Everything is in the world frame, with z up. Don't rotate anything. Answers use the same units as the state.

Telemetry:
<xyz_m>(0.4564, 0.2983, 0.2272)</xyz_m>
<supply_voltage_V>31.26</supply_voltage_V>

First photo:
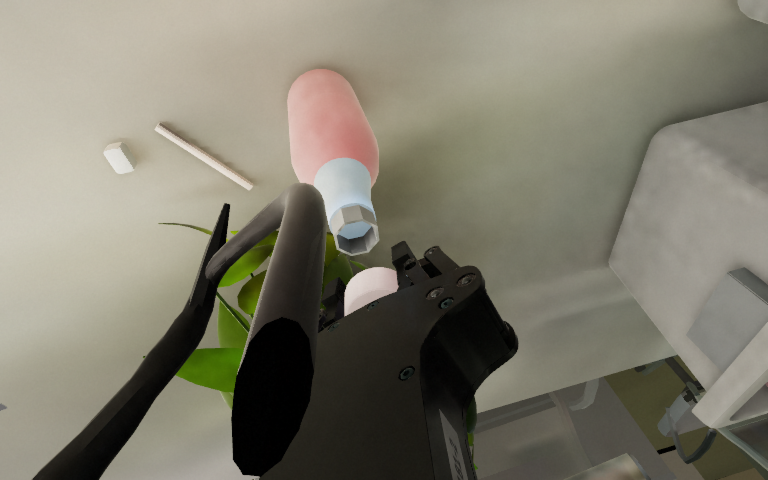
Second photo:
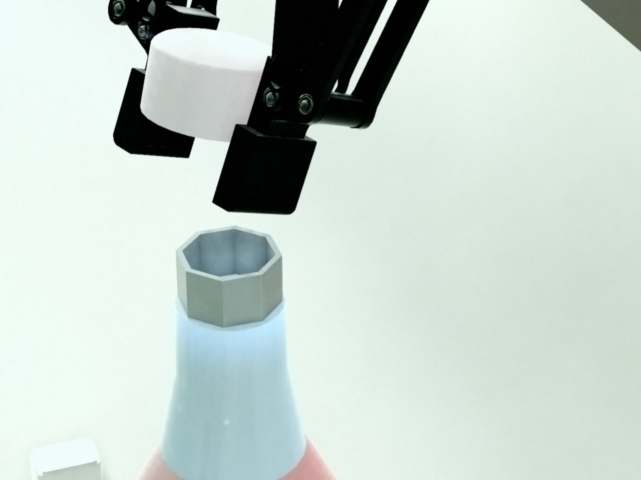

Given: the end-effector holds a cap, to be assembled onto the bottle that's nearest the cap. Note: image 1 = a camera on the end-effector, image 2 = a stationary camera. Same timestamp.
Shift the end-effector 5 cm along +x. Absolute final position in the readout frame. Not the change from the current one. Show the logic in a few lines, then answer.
Now at (0.4564, 0.2983, 0.2272)
Move by (0.0500, 0.0000, 0.0000)
x: 0.4564 + 0.0500 = 0.5064
y: 0.2983 + 0.0000 = 0.2983
z: 0.2272 + 0.0000 = 0.2272
Answer: (0.5064, 0.2983, 0.2272)

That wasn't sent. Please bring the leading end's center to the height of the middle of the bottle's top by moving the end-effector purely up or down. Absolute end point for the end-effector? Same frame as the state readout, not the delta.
(0.4564, 0.2983, 0.1899)
